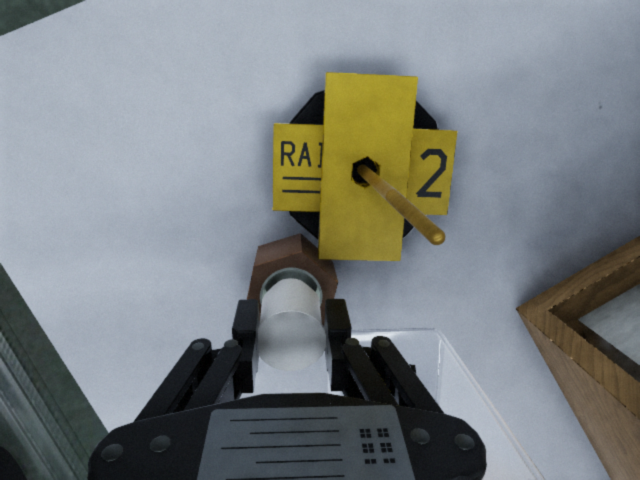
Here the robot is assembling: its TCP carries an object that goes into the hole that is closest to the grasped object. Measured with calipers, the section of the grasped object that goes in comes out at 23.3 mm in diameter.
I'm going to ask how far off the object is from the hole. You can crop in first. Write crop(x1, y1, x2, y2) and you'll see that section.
crop(220, 210, 360, 350)
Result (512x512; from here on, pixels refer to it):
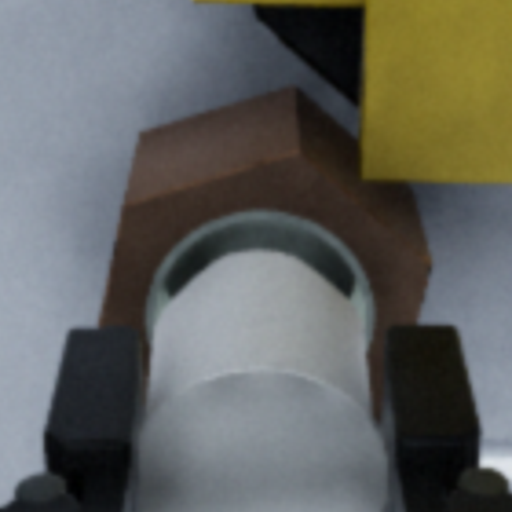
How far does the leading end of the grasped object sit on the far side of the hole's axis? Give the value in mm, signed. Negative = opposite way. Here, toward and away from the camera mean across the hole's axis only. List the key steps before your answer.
Leading end at (259, 343), hole at (260, 318)
Gap along the axis ≈ 6.0 mm
Pushed straight in, it lands at (259, 321)
Its miss has a component of 3.5 px further from the camera
Scale that way ≈ 8.03 px/mm
Offset = 3.5 / 8.03 = 0.4 mm
So: +0.4
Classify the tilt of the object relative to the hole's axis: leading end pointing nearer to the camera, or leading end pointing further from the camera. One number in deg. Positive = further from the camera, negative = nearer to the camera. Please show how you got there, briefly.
If it were straight, the object would be seen about 24° from end-on
It's seen about 31° from end-on
Its rear end leans 31 - 24 = 7° further from the camera, so its leading end points nearer to the camera
So: -7
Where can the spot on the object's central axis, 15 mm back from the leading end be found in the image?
(259, 419)
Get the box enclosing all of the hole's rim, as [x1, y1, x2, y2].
[155, 219, 365, 413]
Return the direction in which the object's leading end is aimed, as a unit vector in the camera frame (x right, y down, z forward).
[-0.06, -0.39, 0.92]
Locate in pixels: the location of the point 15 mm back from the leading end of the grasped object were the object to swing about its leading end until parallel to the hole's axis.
(259, 404)
